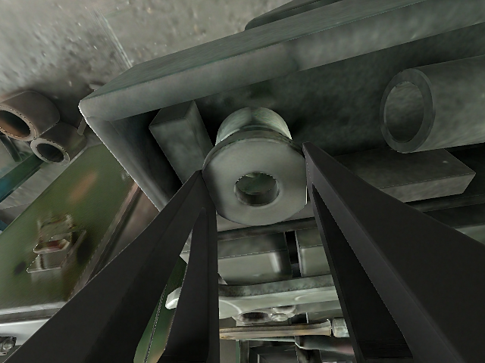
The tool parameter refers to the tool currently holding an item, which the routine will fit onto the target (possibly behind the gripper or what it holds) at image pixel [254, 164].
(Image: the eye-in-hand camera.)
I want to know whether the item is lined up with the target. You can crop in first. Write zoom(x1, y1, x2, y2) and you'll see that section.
zoom(170, 90, 320, 240)
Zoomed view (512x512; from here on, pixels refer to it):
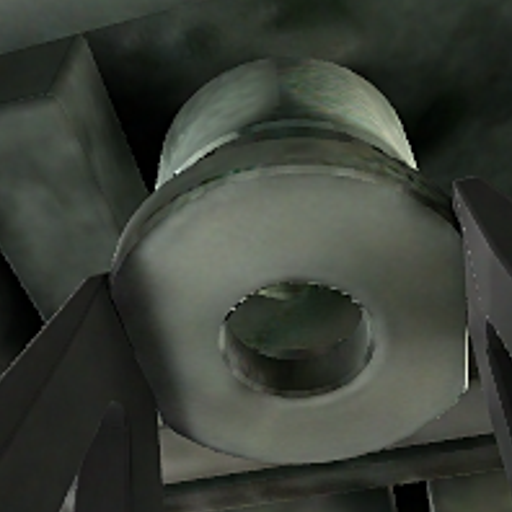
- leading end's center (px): (294, 306)
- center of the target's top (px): (290, 253)
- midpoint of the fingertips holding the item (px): (284, 266)
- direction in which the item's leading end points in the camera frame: [0.02, -0.64, 0.77]
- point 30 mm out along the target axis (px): (304, 419)
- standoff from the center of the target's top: 13.5 mm
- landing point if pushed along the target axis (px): (288, 242)
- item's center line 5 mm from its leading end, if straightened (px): (296, 333)
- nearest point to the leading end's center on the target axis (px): (296, 317)

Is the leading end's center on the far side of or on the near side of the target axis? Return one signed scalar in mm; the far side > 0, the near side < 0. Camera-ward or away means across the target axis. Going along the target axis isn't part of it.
-2.0

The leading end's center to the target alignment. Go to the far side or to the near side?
far side

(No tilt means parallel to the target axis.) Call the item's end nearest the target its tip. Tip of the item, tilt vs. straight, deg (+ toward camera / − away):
-3°

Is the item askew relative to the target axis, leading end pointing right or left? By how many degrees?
right, 1°
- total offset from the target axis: 2.0 mm
